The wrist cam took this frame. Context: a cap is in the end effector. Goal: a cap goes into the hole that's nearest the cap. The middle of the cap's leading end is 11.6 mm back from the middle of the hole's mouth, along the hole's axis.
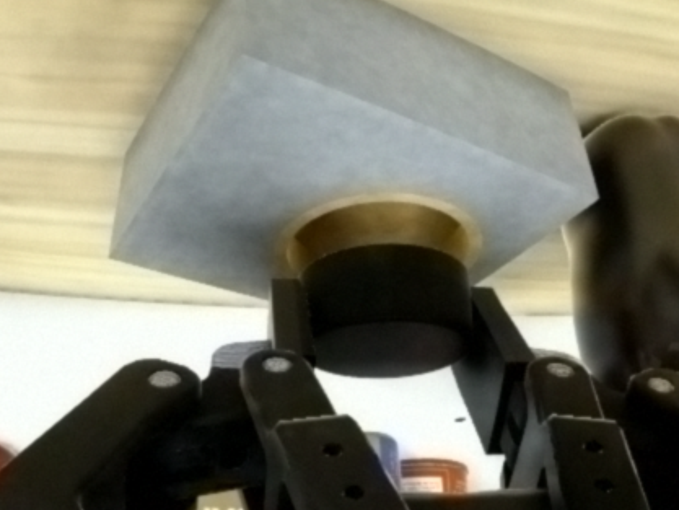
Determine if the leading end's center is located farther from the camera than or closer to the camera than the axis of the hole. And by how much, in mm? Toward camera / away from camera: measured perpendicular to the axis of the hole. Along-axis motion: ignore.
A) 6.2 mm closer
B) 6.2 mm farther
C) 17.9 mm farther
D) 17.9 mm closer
A
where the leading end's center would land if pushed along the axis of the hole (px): [380, 240]
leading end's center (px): [383, 283]
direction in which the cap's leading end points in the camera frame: [0.03, -0.84, 0.54]
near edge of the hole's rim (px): [374, 201]
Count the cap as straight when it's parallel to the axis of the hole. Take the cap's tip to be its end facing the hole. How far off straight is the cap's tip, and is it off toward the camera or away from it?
3°, toward the camera
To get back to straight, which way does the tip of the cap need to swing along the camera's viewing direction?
Away from the camera
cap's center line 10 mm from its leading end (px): [384, 324]
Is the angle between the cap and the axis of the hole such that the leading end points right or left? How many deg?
1° right
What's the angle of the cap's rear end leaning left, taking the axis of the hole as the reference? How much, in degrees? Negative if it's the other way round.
1
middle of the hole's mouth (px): [378, 253]
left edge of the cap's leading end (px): [297, 287]
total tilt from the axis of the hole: 4°
